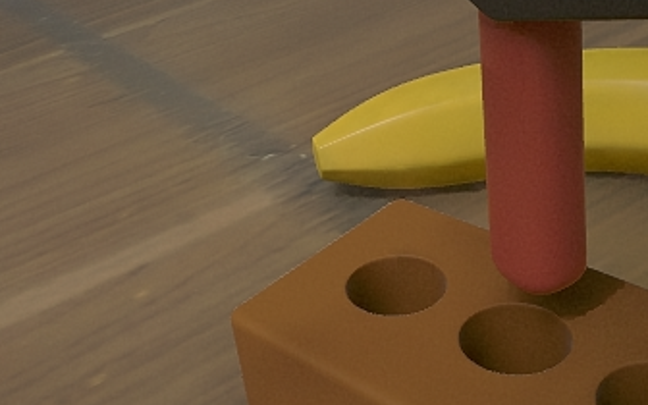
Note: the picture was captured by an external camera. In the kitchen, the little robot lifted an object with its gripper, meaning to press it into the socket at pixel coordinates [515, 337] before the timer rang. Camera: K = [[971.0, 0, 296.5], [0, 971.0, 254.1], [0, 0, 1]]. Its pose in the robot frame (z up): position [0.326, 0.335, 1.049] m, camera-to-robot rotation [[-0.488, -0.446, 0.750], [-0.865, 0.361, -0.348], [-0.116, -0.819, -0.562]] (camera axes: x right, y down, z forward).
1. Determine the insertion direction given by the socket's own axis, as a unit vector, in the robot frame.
[0.00, 0.00, -1.00]
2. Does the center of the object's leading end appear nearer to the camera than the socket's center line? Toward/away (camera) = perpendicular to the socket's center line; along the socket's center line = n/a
no
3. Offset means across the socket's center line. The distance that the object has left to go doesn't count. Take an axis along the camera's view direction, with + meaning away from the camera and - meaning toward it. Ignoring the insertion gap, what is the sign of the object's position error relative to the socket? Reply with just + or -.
+
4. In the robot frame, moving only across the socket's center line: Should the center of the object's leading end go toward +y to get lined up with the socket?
yes
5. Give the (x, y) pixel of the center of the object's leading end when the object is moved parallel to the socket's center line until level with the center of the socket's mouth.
(537, 306)
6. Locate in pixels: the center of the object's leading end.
(538, 280)
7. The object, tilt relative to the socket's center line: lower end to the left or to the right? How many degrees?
0°
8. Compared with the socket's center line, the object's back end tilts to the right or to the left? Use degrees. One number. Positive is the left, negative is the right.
0
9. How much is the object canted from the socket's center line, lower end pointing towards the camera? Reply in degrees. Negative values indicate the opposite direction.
-1
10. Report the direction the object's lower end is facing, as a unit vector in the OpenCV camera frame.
[0.11, 0.81, 0.58]
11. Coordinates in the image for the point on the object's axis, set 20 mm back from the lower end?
(542, 188)
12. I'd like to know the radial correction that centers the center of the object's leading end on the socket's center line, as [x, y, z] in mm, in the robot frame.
[-4.3, 9.0, 0.0]
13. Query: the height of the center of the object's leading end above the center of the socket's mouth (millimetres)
6
